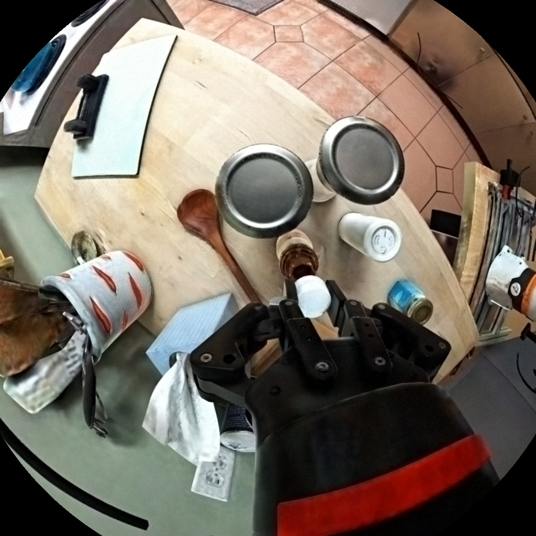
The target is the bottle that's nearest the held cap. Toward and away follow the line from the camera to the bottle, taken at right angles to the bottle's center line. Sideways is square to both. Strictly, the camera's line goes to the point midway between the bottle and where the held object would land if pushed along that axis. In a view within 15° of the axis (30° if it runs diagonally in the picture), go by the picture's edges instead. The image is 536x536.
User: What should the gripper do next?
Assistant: Swing the held cap's rear end 5° towards the camera, pivoting on its leading end. Shift the held cap 5.2 mm towards the camera. Then push it straight on.

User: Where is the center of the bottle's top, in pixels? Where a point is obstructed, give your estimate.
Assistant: (302, 275)

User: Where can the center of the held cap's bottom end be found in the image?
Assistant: (308, 291)

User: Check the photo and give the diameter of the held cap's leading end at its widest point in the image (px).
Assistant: 36 px

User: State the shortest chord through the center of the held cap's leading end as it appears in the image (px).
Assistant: 31 px

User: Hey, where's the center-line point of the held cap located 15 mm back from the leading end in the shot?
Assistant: (312, 301)

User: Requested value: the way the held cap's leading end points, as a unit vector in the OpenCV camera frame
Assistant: [0.00, -0.37, 0.93]

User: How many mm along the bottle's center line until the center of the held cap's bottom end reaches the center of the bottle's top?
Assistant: Can't tell exactly from this far: probably 24 to 45 mm. A closer look would help.

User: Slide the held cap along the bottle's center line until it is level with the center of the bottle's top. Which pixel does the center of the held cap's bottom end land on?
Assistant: (304, 280)

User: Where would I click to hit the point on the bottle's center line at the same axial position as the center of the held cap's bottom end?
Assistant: (306, 286)
